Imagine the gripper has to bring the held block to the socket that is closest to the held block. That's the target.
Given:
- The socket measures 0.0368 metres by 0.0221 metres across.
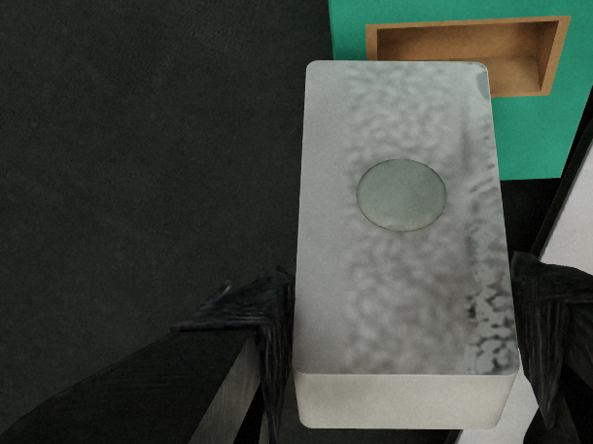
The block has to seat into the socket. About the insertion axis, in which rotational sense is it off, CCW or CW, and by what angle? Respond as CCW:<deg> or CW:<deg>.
CW:2
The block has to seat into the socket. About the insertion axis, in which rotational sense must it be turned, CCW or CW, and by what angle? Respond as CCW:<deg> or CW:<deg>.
CCW:2
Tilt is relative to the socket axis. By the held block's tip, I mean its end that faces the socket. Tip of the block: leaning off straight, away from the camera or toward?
Away
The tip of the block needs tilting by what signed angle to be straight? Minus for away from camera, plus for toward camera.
+8°
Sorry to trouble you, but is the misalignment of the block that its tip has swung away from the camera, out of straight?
Yes
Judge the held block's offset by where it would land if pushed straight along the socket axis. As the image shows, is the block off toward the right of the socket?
No
